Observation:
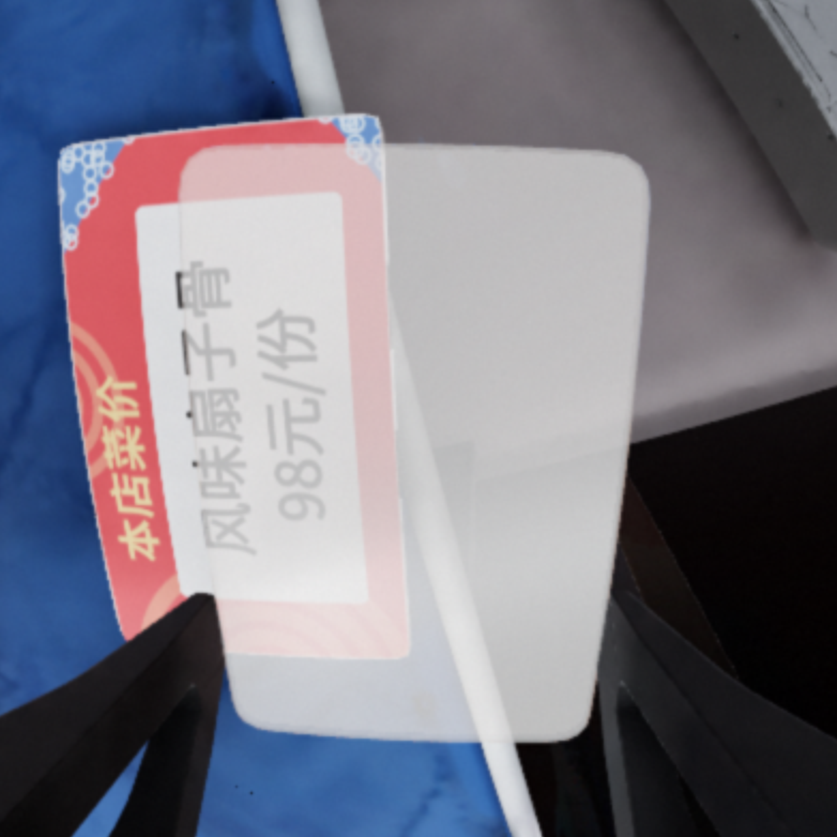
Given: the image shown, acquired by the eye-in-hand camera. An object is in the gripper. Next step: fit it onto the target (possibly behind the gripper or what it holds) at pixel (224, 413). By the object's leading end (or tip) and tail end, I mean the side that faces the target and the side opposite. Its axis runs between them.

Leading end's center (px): (407, 494)
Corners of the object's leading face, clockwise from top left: (181, 146), (650, 154), (584, 735), (239, 721)
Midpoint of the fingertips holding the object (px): (409, 626)
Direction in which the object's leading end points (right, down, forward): [0.00, -0.26, 0.96]
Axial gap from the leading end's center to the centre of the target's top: 0.011 m
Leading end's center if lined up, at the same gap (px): (200, 433)
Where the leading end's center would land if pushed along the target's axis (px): (414, 469)

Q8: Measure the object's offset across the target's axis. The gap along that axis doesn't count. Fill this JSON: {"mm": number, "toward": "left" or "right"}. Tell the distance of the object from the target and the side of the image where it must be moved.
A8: {"mm": 30, "toward": "left"}

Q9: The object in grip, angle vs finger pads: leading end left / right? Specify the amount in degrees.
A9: Unclear from this view: somewhere between 30° left and 5° right. A closer look or another angle would help.

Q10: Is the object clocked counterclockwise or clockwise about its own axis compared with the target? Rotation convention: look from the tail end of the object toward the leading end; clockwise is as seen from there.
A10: Clockwise

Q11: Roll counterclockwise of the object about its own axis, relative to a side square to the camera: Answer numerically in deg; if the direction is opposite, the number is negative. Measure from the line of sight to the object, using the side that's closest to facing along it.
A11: 7

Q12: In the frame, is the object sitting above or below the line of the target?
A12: Below

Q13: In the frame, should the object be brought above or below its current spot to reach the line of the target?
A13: Above
